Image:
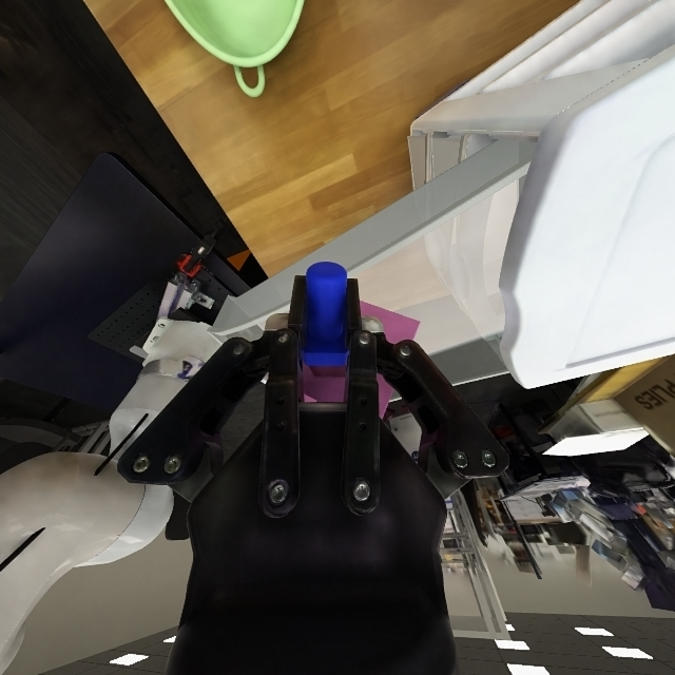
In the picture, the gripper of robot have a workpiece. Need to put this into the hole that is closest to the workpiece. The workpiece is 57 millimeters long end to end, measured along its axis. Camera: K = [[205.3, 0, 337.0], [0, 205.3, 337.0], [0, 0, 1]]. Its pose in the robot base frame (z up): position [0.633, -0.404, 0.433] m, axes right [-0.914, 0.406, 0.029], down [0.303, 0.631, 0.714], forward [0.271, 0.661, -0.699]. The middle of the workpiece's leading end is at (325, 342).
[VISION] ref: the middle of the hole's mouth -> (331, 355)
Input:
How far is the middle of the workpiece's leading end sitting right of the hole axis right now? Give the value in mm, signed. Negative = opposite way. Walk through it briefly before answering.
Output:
Leading end at (325, 342), hole at (331, 355)
Gap along the axis ≈ 28.1 mm
Pushed straight in, it lands at (325, 365)
Its miss has a component of 5.6 px left
Scale that way ≈ 1.18 px/mm
Offset = 5.6 / 1.18 = 4.7 mm
So: -4.7

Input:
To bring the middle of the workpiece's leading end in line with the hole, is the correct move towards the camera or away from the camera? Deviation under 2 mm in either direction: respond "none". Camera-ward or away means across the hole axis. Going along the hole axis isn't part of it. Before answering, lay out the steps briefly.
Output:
Leading end at (325, 342), hole at (331, 355)
Gap along the axis ≈ 28.1 mm
Pushed straight in, it lands at (325, 365)
Its miss has a component of 10.2 px towards the camera
Scale that way ≈ 0.93 px/mm
Offset = 10.2 / 0.93 = 11.0 mm
So: away

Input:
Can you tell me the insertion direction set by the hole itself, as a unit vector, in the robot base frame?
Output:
[0.46, 0.89, 0.00]

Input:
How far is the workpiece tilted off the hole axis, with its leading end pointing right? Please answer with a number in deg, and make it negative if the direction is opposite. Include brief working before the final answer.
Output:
Leading end at (325, 342)
50 mm back along its center line: (326, 280)
If it were straight, that would be at (326, 280)
The difference has a component of 0.2 px left
At about 1.8 px/mm, that's 0.2 / 1.8 = 0.1 mm
Its back end leans asin(0.1 / 50) = 0° that way
So: 0

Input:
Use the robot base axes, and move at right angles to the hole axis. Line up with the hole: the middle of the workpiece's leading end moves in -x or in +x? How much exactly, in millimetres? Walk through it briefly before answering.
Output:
Move right ≈ 4.7 mm, along [-0.89, 0.45, 0.03]
Move away from the camera ≈ 10.9 mm, along [-0.02, 0.01, -1.00]
x: 4.7 × -0.89 + 10.9 × -0.02 = -4.4 mm
So: 4.4 mm -x

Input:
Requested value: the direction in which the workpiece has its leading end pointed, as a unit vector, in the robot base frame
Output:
[0.45, 0.89, 0.01]

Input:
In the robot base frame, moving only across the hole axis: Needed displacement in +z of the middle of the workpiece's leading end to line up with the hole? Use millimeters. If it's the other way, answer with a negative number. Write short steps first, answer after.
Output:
Move right ≈ 4.7 mm, along [-0.89, 0.45, 0.03]
Move away from the camera ≈ 10.9 mm, along [-0.02, 0.01, -1.00]
z: 4.7 × 0.03 + 10.9 × -1.0 = -10.8 mm
So: -10.8
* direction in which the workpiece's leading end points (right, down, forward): [-0.05, 0.71, 0.71]
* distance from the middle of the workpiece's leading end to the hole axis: 11.9 mm
